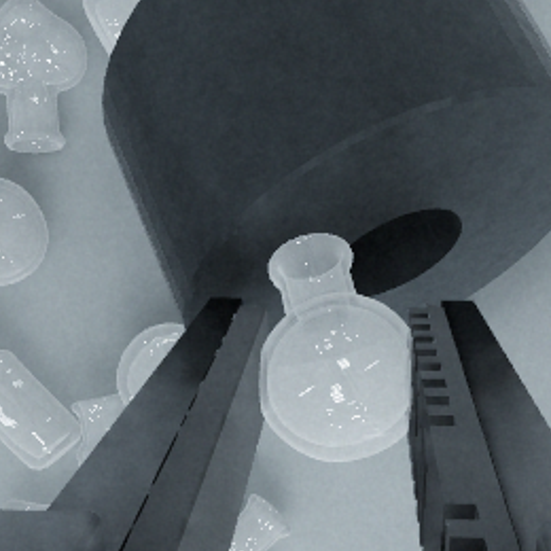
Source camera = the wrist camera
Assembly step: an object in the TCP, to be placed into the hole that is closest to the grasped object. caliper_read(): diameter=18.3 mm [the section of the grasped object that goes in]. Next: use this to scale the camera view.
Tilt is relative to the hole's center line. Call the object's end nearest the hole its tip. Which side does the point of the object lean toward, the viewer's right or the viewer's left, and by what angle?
The viewer's right, 8°
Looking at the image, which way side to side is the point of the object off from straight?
Right
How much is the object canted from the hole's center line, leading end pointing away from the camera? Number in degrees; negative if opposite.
+7
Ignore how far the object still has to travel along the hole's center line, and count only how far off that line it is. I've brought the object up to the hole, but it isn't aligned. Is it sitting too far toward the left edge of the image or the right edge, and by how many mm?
The left edge, 9.5 mm
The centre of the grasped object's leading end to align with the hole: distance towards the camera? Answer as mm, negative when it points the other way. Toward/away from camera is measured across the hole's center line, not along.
-16.4
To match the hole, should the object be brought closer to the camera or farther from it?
Farther
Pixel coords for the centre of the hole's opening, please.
(393,257)
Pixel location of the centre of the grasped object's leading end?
(308,257)
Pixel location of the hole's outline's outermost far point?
(403,284)
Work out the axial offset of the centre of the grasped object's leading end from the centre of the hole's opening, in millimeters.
2.7
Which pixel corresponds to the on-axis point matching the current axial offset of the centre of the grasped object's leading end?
(401,273)
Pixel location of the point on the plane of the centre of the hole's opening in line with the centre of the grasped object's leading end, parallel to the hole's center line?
(299,238)
